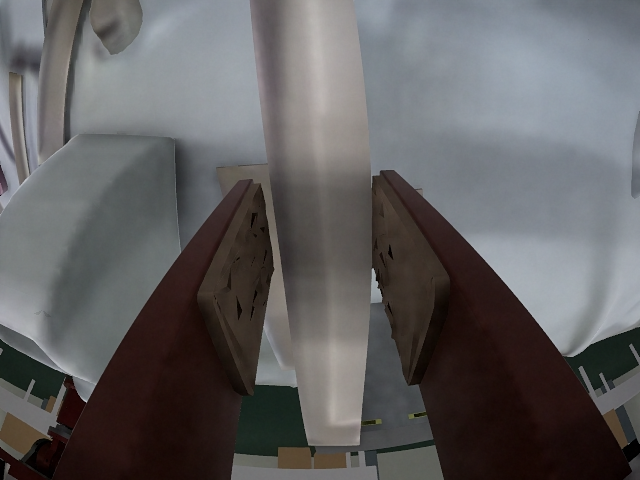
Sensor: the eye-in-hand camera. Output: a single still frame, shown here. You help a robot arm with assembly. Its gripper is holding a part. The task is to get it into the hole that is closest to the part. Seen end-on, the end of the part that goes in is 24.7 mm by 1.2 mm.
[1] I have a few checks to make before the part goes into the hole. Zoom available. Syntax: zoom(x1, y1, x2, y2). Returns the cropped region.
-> zoom(240, 290, 430, 480)
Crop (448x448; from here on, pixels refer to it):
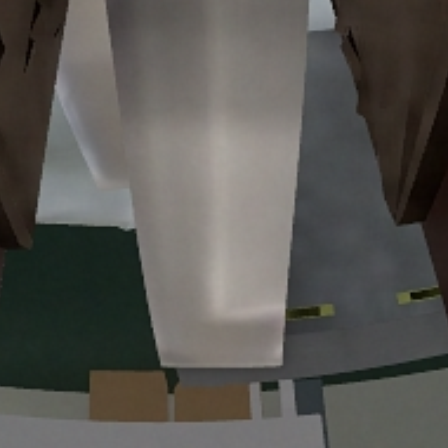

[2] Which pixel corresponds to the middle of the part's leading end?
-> (221, 365)

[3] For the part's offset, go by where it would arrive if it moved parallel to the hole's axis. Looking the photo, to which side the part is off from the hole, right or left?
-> Left

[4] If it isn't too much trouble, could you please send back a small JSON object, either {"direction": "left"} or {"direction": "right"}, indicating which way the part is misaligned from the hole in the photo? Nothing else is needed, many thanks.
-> {"direction": "left"}

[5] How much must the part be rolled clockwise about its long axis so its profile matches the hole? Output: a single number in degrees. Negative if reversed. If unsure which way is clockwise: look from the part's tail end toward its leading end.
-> -6.0

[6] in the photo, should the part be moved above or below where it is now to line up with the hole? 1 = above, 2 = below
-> 1

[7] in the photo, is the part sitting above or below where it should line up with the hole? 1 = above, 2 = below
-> 2

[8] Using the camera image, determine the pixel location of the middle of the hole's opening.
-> (261, 317)

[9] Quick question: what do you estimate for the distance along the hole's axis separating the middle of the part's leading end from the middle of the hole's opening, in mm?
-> 2 mm

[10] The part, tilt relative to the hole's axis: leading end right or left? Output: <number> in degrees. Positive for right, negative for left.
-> 1.1

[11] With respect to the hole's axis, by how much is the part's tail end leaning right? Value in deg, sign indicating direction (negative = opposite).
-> -1.1

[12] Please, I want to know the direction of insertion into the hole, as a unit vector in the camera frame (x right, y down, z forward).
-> [0.05, 0.79, 0.61]

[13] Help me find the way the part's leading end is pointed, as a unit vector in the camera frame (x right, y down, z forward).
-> [0.07, 0.90, 0.43]

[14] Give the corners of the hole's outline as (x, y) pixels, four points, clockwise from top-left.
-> (201, 317), (319, 306), (320, 315), (202, 326)

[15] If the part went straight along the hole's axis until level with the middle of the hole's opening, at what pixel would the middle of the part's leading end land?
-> (221, 368)

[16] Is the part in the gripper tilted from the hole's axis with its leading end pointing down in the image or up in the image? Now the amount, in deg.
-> Down, 11.6°
